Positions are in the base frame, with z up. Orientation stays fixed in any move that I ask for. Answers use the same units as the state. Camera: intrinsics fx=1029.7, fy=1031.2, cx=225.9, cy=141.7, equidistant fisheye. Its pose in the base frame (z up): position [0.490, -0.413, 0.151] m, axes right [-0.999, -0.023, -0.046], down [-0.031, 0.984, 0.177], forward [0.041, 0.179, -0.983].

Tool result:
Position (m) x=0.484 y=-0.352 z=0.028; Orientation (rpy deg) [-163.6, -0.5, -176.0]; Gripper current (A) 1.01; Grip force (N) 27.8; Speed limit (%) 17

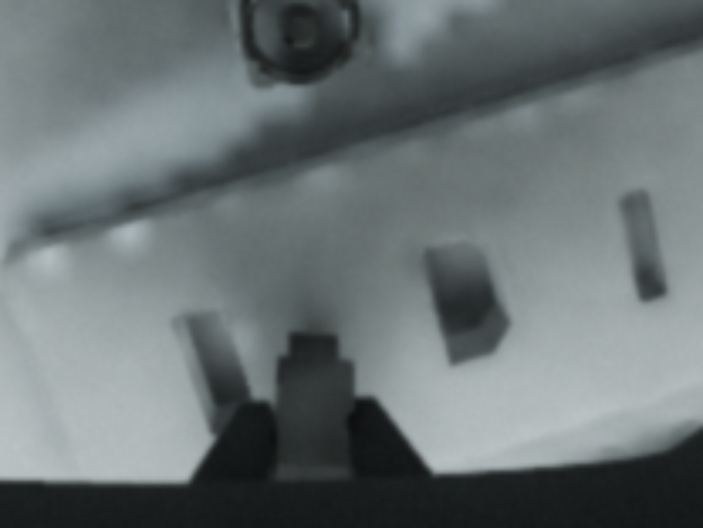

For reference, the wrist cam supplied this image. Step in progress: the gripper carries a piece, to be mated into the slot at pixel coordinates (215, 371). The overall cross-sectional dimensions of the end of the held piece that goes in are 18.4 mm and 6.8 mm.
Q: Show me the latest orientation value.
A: [-163.6, -0.5, -176.0]
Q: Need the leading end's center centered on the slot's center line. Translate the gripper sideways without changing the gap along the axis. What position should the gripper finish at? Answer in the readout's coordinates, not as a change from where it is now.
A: x=0.497 y=-0.354 z=0.028
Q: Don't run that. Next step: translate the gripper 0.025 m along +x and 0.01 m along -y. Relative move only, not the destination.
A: x=0.025 y=-0.010 z=0.000
